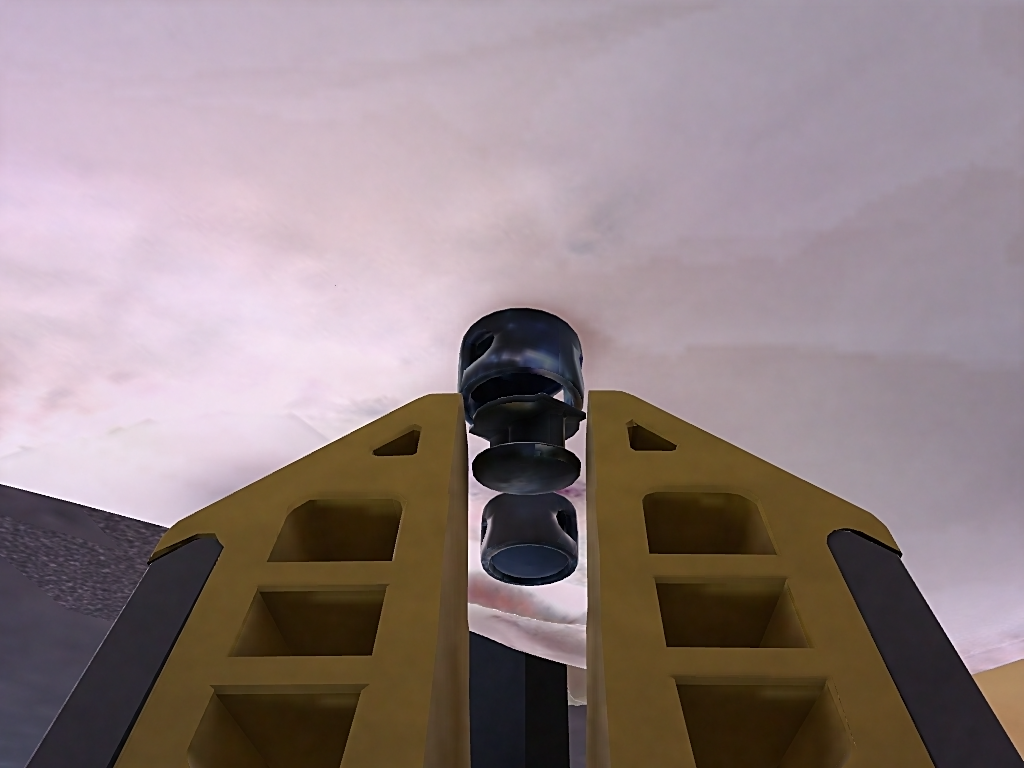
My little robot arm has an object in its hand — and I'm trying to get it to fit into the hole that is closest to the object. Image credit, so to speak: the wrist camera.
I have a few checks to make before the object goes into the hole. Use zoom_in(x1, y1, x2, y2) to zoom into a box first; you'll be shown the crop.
zoom_in(430, 300, 660, 530)
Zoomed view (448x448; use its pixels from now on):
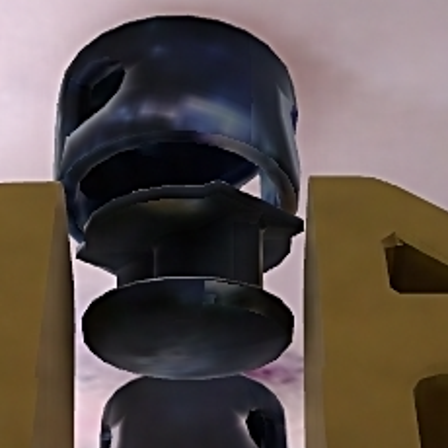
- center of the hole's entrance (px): x=176, y=208
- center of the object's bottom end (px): x=187, y=230
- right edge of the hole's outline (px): x=278, y=209
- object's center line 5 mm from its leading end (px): x=187, y=303
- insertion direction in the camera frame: [0.01, -0.78, 0.63]
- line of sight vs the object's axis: 64°
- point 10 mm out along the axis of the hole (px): x=175, y=336
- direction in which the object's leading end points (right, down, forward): [0.01, -0.88, 0.47]
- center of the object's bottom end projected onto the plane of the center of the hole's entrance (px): x=188, y=187
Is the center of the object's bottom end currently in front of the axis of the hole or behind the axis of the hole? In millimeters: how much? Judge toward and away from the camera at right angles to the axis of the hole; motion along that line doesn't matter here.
in front, 2.3 mm
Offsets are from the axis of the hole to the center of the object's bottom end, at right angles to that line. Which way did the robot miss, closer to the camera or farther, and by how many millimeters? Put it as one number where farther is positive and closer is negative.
-2.3 mm
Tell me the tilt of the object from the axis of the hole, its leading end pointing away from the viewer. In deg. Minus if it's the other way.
-11
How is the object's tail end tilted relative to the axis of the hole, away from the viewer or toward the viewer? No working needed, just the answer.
away
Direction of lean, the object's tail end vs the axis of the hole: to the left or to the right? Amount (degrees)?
0°
